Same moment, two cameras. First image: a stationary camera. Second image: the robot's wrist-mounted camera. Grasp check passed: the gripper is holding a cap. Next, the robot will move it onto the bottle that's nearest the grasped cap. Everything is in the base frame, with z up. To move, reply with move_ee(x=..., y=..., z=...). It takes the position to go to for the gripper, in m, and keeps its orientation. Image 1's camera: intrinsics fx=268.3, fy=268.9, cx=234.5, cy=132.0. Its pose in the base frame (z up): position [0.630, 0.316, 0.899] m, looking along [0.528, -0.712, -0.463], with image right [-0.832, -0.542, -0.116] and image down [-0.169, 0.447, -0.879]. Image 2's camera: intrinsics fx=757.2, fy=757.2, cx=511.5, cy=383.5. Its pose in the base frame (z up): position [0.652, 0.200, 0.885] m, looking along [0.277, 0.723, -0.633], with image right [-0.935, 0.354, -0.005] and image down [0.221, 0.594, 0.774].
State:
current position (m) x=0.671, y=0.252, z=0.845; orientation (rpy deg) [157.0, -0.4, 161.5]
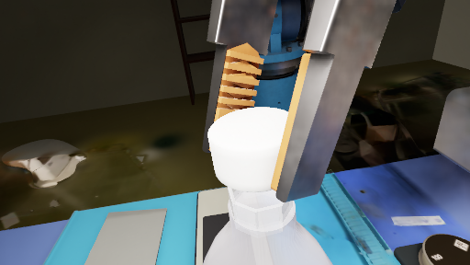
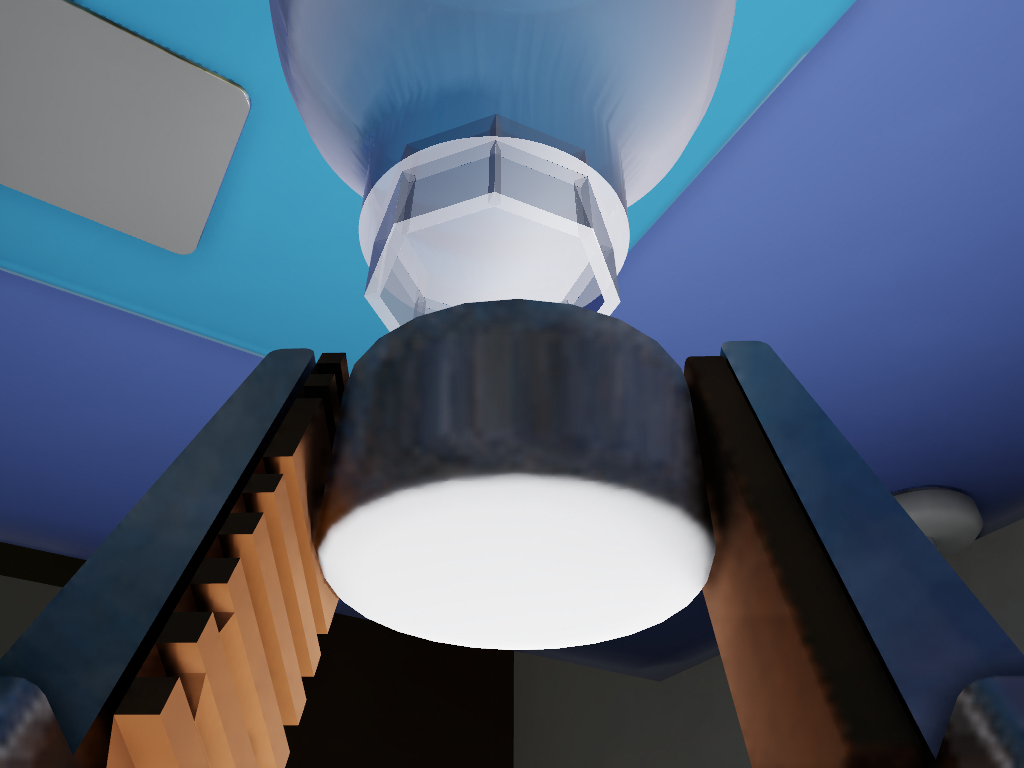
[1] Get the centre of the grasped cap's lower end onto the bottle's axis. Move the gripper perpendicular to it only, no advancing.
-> move_ee(x=0.673, y=0.250, z=0.845)
